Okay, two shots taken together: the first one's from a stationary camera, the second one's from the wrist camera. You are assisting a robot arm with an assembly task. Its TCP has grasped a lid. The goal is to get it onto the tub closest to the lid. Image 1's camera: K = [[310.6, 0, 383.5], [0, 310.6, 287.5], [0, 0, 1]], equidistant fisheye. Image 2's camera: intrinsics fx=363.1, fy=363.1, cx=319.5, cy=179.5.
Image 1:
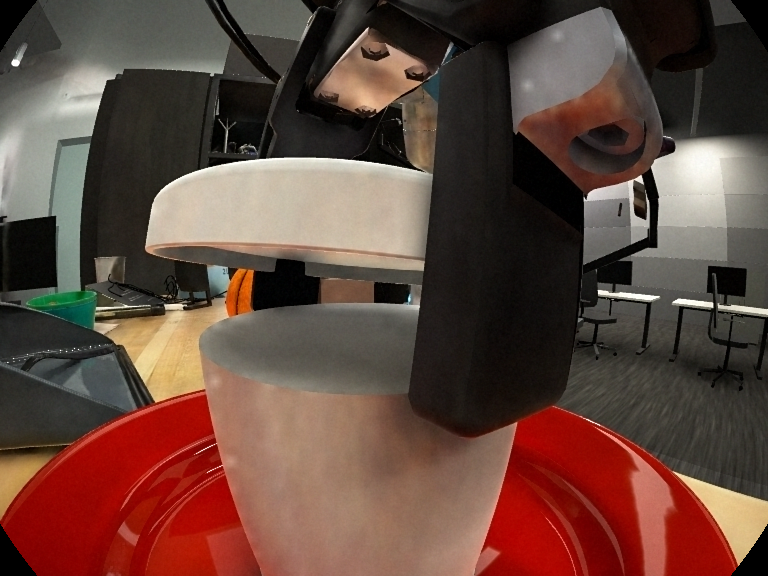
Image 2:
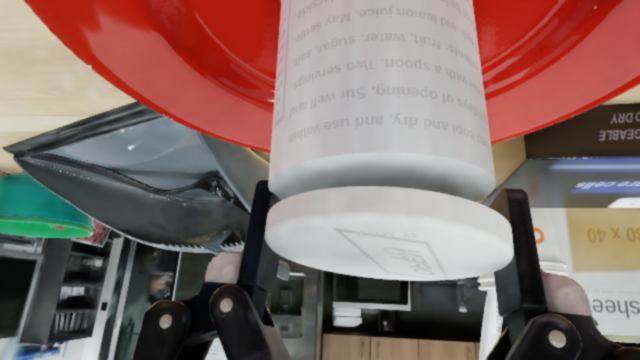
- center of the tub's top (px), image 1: [363, 325]
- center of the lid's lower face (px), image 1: [343, 274]
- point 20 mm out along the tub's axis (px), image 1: [364, 238]
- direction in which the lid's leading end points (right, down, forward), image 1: [-0.09, 1.00, -0.02]
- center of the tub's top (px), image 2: [376, 194]
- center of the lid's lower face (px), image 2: [382, 232]
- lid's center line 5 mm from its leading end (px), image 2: [381, 246]
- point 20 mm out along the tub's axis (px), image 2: [377, 253]
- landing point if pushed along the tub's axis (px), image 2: [381, 198]
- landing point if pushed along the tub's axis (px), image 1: [343, 330]
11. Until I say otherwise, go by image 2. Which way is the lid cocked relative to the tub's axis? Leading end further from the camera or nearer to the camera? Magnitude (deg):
further, 7°
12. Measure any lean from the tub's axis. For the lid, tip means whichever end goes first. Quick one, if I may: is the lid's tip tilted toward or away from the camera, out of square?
Away
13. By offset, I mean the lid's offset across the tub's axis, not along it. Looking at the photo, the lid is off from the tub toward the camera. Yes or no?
No
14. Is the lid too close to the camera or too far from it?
Too far
